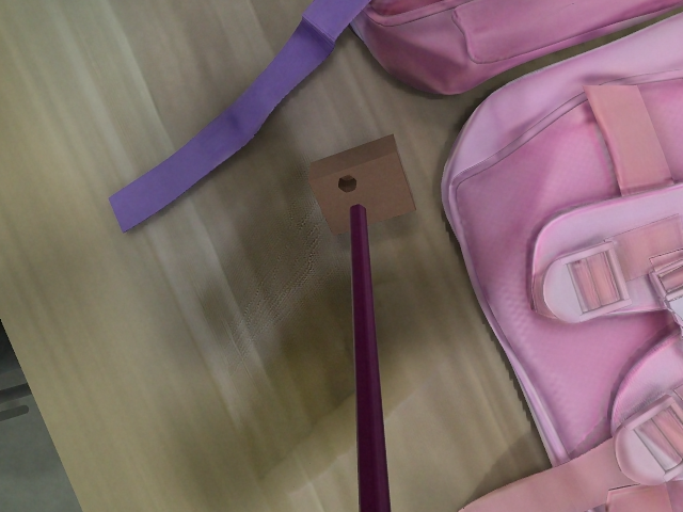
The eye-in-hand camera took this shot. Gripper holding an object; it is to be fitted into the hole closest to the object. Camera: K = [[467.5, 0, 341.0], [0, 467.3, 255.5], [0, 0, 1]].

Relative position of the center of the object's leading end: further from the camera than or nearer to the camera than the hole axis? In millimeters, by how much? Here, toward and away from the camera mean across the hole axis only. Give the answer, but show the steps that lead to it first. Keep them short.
Leading end at (357, 210), hole at (347, 183)
Gap along the axis ≈ 34.2 mm
Pushed straight in, it lands at (355, 176)
Its miss has a component of 6.6 px nearer to the camera
Scale that way ≈ 1.72 px/mm
Offset = 6.6 / 1.72 = 3.8 mm
Answer: 3.8 mm nearer
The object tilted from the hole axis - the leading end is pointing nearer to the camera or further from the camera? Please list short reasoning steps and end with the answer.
If it were straight, the object would be seen about 31° from end-on
It's seen about 35° from end-on
Its back end leans 35 - 31 = 4° further from the camera, so its leading end points nearer to the camera
Answer: nearer
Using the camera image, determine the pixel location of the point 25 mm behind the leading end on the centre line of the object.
(359, 244)
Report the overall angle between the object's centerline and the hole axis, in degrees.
4
